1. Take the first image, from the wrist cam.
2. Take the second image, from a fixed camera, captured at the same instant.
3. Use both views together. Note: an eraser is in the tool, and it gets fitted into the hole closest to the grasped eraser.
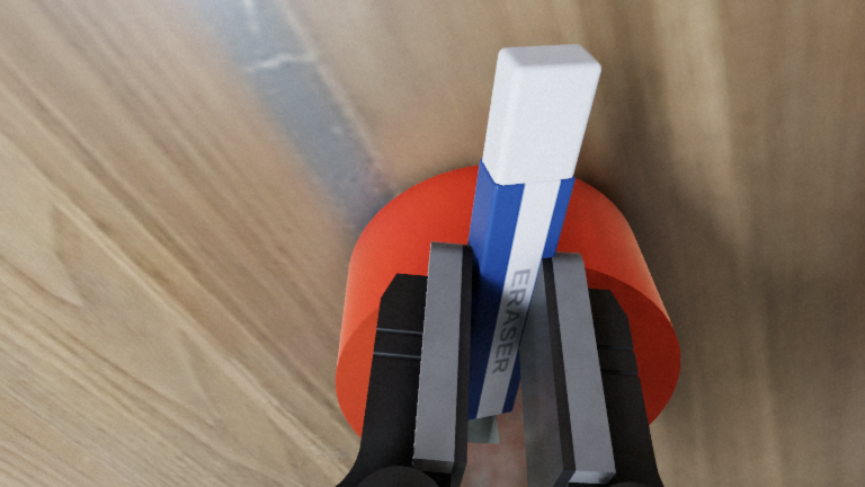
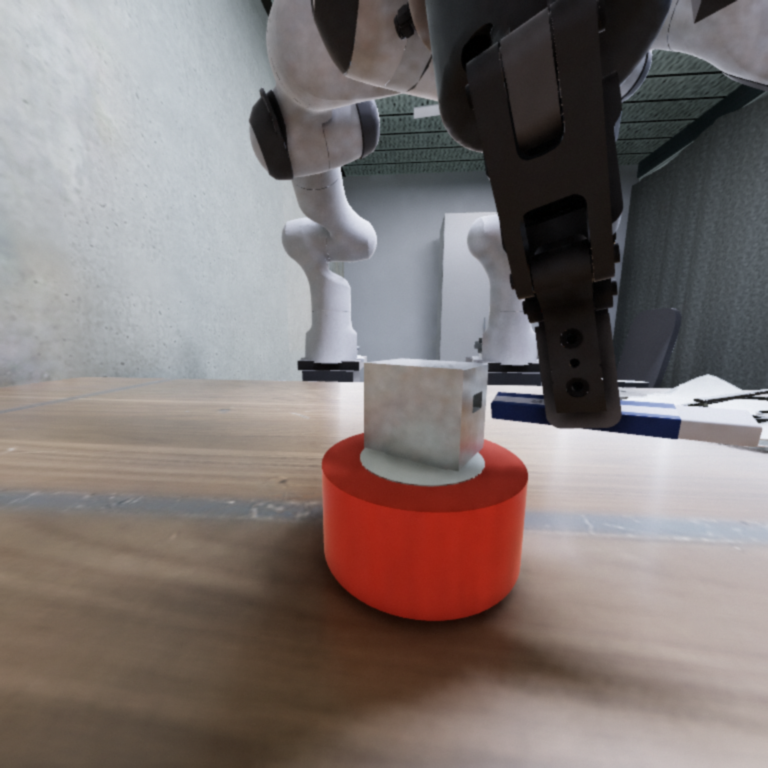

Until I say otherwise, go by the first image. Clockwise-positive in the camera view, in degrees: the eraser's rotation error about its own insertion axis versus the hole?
-15°

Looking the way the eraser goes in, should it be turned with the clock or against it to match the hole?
With it

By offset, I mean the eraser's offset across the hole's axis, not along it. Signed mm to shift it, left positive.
2 mm

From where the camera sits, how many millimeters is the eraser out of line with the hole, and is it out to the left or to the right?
2 mm, to the right

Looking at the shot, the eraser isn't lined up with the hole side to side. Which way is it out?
Right

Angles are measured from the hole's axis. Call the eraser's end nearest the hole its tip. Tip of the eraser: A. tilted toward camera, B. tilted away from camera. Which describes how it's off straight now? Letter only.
B

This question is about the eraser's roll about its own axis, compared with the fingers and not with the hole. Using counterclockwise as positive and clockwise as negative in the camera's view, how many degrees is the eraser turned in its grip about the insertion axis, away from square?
+17°
